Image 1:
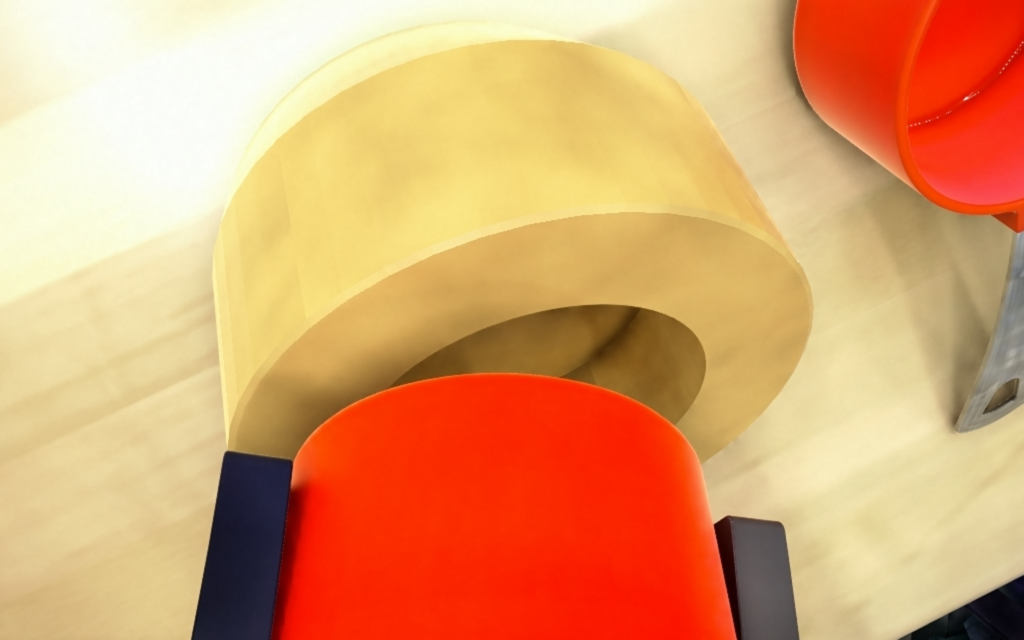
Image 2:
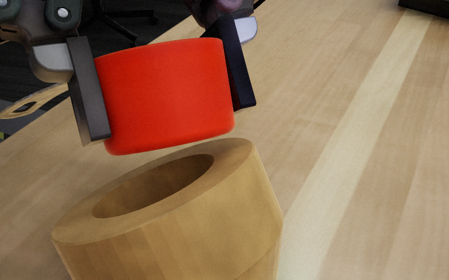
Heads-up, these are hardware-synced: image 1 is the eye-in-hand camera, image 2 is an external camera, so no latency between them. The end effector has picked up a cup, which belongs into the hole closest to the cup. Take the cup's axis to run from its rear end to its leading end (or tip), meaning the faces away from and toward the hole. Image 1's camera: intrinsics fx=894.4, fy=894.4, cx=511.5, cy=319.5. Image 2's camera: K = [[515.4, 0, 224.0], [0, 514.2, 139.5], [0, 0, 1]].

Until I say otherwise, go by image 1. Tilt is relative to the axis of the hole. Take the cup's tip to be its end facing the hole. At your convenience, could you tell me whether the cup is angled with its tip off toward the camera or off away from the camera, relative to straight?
Away
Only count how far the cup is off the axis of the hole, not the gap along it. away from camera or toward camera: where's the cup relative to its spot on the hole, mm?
toward camera, 12.2 mm
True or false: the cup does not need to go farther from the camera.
False
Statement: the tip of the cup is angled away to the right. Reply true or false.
true
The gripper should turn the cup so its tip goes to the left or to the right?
So the tip goes to the left.
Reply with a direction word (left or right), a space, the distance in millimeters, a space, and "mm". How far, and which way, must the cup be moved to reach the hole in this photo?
right 7.2 mm
